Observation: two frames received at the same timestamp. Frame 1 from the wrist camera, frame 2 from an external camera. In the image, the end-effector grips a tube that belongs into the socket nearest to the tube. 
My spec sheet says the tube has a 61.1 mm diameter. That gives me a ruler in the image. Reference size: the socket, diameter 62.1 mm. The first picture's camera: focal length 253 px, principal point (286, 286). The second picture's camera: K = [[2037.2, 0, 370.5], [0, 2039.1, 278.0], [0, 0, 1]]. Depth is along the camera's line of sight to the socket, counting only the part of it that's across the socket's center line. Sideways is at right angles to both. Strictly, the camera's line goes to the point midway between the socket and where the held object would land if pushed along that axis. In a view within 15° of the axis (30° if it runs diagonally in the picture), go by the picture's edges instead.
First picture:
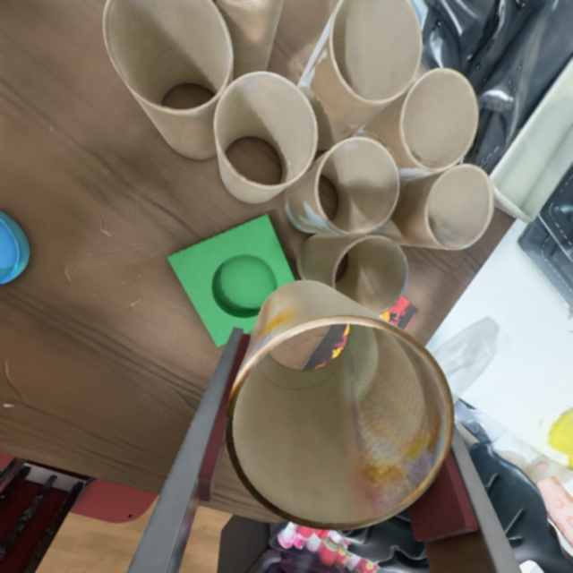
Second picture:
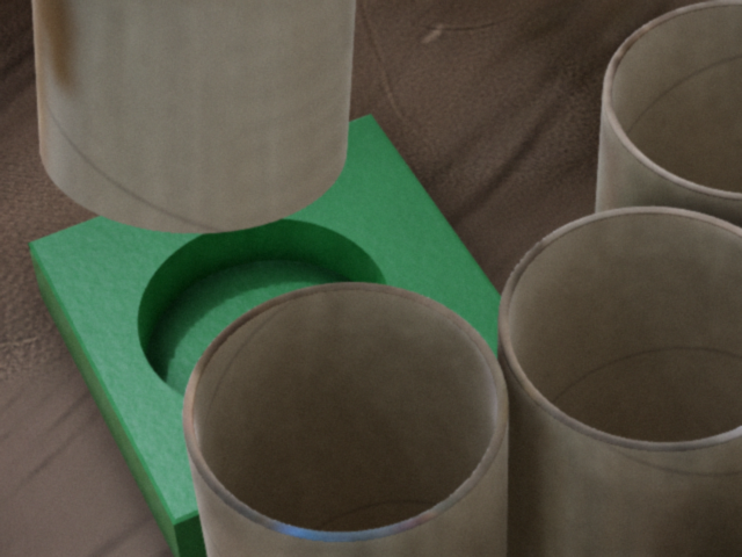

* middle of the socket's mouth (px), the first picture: (245, 287)
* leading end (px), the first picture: (304, 327)
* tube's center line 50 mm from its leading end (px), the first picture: (316, 359)
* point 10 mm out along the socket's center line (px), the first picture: (246, 289)
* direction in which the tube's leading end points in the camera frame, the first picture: [-0.03, -0.12, 0.99]
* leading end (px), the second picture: (194, 142)
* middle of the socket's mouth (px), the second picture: (264, 312)
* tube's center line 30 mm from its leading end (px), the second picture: (194, 11)
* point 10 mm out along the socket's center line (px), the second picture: (261, 286)
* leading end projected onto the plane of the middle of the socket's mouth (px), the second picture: (236, 417)
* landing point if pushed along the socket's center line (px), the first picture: (277, 292)

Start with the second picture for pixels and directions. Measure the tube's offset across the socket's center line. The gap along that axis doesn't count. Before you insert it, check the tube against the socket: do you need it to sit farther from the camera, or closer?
Farther

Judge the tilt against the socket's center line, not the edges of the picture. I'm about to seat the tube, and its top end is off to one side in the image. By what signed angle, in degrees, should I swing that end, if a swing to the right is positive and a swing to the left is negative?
-7°

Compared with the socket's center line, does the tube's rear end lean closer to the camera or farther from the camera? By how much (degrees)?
farther, 11 degrees

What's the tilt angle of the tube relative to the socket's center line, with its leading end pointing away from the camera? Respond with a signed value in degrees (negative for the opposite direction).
-11

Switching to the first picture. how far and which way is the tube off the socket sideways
24.7 mm right

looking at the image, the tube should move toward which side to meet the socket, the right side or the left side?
the left side

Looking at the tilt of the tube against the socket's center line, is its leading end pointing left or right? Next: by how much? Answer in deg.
right, 7 degrees

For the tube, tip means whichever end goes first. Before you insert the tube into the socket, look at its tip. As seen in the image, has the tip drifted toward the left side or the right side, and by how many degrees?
The right side, 7 degrees
